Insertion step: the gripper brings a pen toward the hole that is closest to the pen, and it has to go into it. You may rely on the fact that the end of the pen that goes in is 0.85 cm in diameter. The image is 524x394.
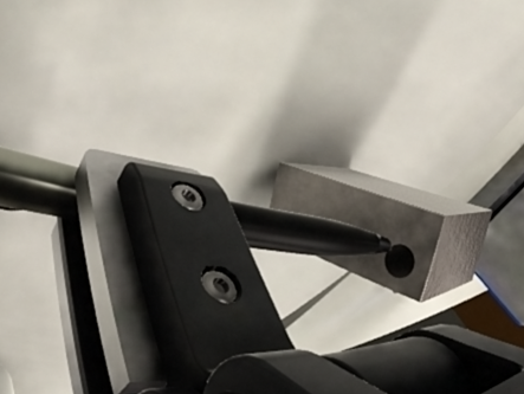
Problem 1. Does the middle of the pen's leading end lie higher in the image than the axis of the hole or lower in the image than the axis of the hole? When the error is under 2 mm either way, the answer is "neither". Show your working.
Leading end at (386, 245), hole at (399, 261)
Gap along the axis ≈ 11.4 mm
Pushed straight in, it lands at (407, 241)
Its miss has a component of 17.5 px toward the top of the picture
Scale that way ≈ 3.6 px/mm
Offset = 17.5 / 3.6 = 4.9 mm
Final answer: higher
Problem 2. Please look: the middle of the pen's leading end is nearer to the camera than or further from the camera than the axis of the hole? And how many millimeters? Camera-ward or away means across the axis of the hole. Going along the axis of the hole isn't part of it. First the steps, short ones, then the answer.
Leading end at (386, 245), hole at (399, 261)
Gap along the axis ≈ 11.4 mm
Pushed straight in, it lands at (407, 241)
Its miss has a component of 10.8 px nearer to the camera
Scale that way ≈ 3.18 px/mm
Offset = 10.8 / 3.18 = 3.4 mm
Final answer: nearer, 3.4 mm
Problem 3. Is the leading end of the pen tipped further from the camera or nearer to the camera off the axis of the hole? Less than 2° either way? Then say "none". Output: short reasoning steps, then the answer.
Leading end at (386, 245)
50 mm back along its center line: (220, 221)
If it were straight, that would be at (241, 264)
The difference has a component of 19.9 px further from the camera
At about 3.65 px/mm, that's 19.9 / 3.65 = 5.5 mm
Its rear end leans asin(5.5 / 50) = 6° that way, so its leading end points nearer to the camera
Final answer: nearer
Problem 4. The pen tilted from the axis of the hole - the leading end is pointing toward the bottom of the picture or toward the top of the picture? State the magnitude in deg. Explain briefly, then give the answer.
Leading end at (386, 245)
50 mm back along its center line: (220, 221)
If it were straight, that would be at (241, 264)
The difference has a component of 47.1 px toward the top of the picture
At about 5.42 px/mm, that's 47.1 / 5.42 = 8.7 mm
Its rear end leans asin(8.7 / 50) = 10° that way, so its leading end points toward the bottom of the picture
Final answer: down, 10°
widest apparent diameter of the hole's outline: 34 px
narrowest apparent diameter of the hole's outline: 30 px
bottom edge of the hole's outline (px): (402, 278)
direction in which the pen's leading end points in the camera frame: [0.80, 0.26, 0.54]
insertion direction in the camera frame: [0.72, 0.14, 0.68]
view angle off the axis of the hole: 29°
